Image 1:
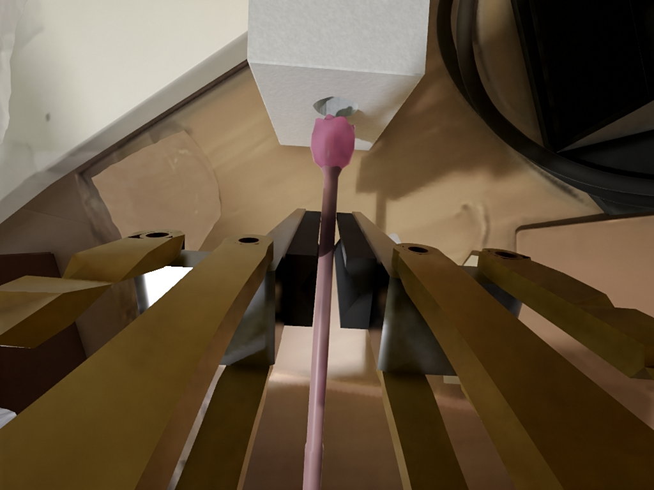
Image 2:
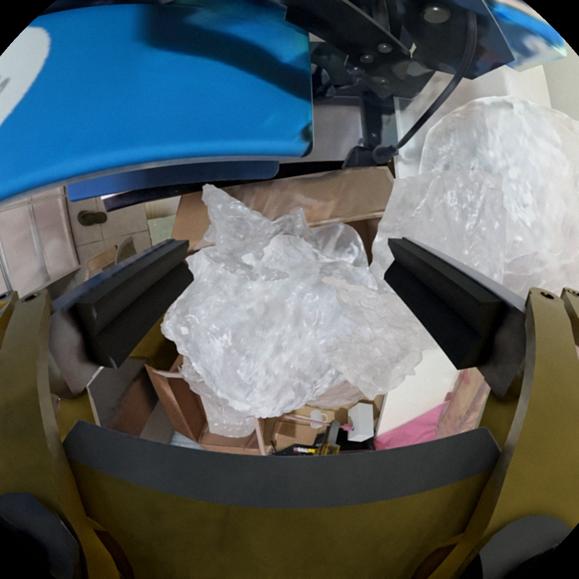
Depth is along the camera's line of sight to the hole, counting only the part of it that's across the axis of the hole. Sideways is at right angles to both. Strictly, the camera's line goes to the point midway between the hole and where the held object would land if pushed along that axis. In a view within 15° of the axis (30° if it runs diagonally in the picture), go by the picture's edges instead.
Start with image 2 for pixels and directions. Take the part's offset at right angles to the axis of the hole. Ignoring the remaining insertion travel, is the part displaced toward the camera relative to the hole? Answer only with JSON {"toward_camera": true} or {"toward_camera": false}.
{"toward_camera": true}
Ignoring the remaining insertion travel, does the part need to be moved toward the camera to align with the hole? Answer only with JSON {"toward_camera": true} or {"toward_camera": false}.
{"toward_camera": false}
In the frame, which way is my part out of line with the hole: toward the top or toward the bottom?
bottom
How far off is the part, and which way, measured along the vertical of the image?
2.8 mm toward the bottom
